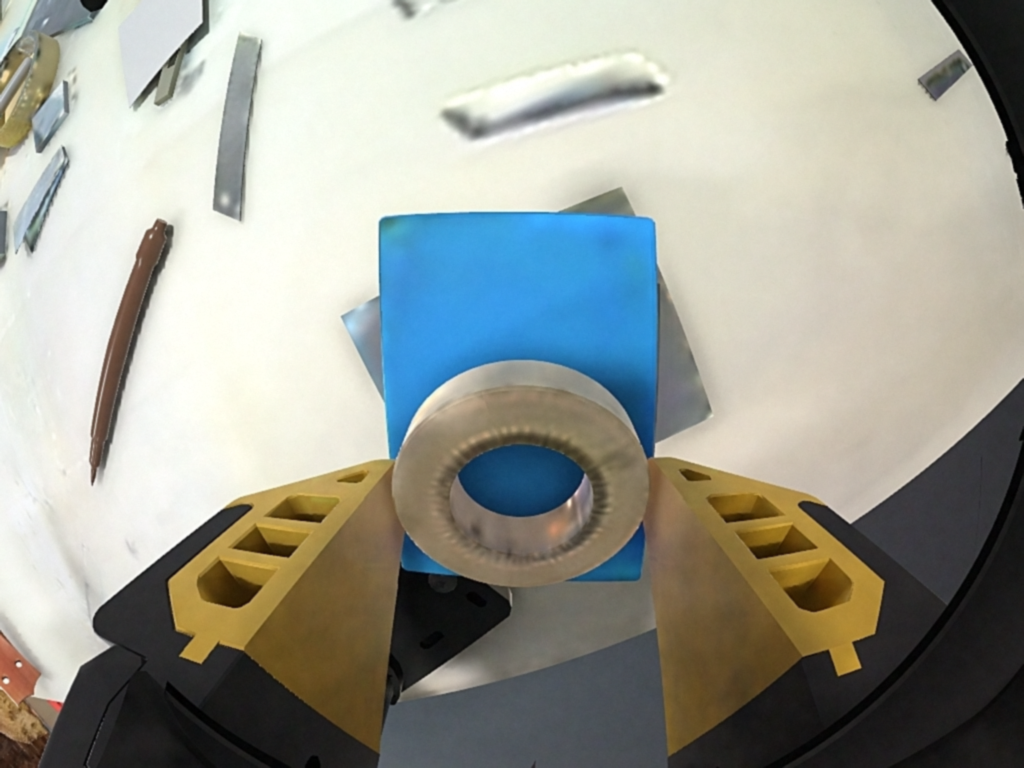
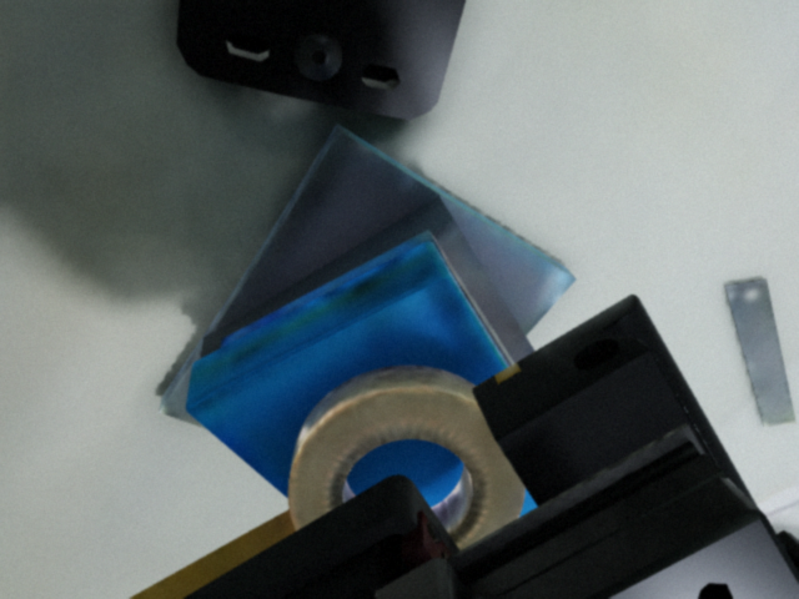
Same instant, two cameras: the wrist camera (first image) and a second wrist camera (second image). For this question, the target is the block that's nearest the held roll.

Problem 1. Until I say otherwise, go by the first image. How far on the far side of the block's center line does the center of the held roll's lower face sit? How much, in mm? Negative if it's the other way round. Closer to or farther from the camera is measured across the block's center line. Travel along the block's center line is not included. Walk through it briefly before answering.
The first image: leading end at (521, 468), block at (523, 420)
The second image: leading end at (404, 464), block at (412, 461)
Let g be the gap along the axis, d the offset away from the first image's camera, and s the offset to the right in the first image
s ≈ -1.2 mm
In the first image it looks 11.0 mm out along the axis: 0.27 g + 0.96 d + 0.02 s = 11.0
In the second image it looks 0.1 mm out along the axis: 0.73 g - 0.63 d + 0.25 s = 0.1
Solving: g = 8.4 mm, d = 9.1 mm
Answer: 9.1

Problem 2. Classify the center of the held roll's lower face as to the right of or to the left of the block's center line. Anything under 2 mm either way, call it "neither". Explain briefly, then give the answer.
Leading end at (521, 468), block at (523, 420)
Gap along the axis ≈ 8.3 mm
Pushed straight on, it lands at (520, 456)
Its miss has a component of 4.9 px to the left
Scale that way ≈ 4.12 px/mm
Offset = 4.9 / 4.12 = 1.2 mm
Answer: neither

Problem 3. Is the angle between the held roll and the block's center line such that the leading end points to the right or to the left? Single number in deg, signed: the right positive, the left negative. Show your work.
Leading end at (521, 468)
10 mm back along its center line: (521, 496)
If it were straight, that would be at (521, 486)
The difference has a component of 1.1 px to the left
At about 4.8 px/mm, that's 1.1 / 4.8 = 0.2 mm
Its tail end leans asin(0.2 / 10) = 1° that way, so its leading end points to the right
Answer: 1

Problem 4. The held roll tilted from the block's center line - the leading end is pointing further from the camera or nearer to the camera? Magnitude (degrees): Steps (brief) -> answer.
Leading end at (521, 468)
10 mm back along its center line: (521, 496)
If it were straight, that would be at (521, 486)
The difference has a component of 10.4 px further from the camera
At about 4.31 px/mm, that's 10.4 / 4.31 = 2.4 mm
Its tail end leans asin(2.4 / 10) = 14° that way, so its leading end points nearer to the camera
Answer: nearer, 14 degrees
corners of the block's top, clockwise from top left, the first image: (377, 216), (663, 215), (641, 581), (403, 584)
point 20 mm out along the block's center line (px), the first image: (525, 448)
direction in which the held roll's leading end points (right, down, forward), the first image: [0.01, -0.43, 0.91]
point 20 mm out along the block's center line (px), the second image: (429, 523)
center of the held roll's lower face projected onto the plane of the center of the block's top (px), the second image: (398, 440)

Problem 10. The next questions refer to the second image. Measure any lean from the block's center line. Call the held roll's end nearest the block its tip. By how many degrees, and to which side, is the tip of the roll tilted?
4° to the right

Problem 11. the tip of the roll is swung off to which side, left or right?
right
